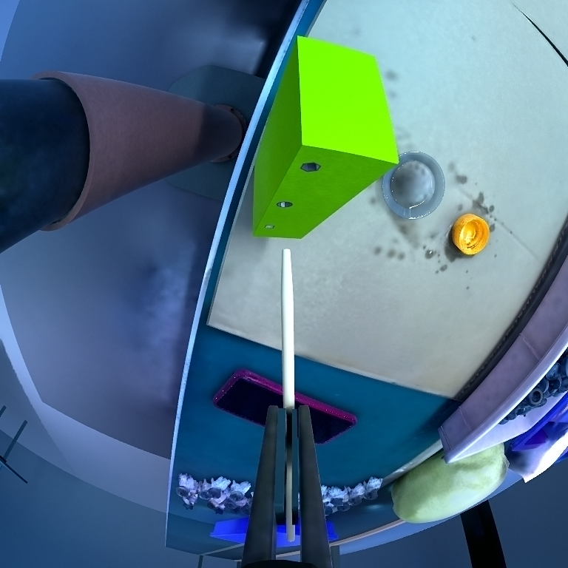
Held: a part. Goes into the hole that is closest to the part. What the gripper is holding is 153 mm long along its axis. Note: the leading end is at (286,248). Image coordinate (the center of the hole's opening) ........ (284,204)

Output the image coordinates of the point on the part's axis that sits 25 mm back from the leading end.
(287,311)
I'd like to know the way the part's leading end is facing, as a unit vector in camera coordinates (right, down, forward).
[-0.02, -1.00, 0.02]
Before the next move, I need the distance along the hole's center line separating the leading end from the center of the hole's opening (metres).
0.018
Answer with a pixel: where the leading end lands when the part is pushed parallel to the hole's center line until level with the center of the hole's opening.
(285,207)
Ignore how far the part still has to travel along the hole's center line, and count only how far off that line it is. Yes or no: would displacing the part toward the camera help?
Yes
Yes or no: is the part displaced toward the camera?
No
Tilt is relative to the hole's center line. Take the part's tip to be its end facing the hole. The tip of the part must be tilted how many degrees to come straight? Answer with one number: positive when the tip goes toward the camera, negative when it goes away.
-3°
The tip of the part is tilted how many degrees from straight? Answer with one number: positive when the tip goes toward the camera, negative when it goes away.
+3°
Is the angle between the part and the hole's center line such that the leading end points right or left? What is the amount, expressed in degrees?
1° left
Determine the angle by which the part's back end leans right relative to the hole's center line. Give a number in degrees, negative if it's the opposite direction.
1
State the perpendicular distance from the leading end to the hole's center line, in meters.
0.003
